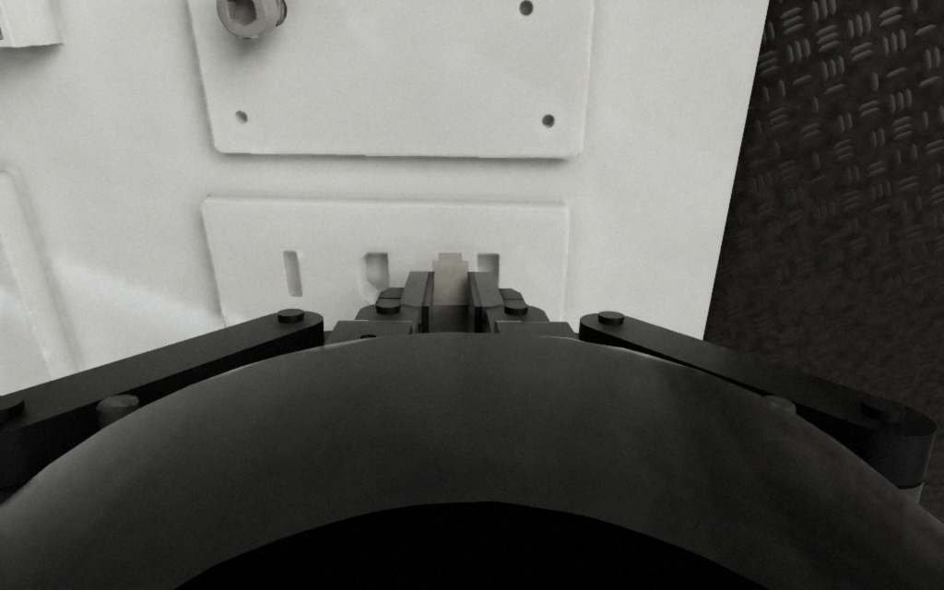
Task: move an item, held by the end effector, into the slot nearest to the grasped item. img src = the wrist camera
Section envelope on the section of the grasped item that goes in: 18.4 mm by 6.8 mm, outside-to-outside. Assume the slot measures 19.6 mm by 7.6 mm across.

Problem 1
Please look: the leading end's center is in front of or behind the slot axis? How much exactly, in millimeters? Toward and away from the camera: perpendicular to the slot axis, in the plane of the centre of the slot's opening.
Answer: 5.3 mm in front
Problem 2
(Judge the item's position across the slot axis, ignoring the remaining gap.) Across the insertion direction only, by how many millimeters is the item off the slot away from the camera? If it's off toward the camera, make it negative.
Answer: -5.3 mm
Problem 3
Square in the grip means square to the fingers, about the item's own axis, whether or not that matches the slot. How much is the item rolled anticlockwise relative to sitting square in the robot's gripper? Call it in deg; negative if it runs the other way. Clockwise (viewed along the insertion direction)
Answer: 1
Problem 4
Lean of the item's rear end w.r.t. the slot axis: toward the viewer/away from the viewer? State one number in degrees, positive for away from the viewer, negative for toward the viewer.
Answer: -1
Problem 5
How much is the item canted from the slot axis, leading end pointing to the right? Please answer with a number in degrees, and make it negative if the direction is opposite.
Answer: -6
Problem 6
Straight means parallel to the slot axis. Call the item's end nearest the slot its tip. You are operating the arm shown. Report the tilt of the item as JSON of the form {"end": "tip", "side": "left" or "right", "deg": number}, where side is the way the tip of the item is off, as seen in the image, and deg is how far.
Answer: {"end": "tip", "side": "left", "deg": 6}
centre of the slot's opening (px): (487, 281)
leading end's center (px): (450, 281)
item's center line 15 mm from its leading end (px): (450, 303)
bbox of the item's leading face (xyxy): [438, 252, 462, 309]
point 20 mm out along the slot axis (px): (484, 309)
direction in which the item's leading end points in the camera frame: [-0.04, -0.43, 0.90]
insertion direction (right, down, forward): [0.06, -0.43, 0.90]
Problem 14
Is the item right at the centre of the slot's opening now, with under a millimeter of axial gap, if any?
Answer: no
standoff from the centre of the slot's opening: 15.7 mm
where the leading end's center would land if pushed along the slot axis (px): (454, 261)
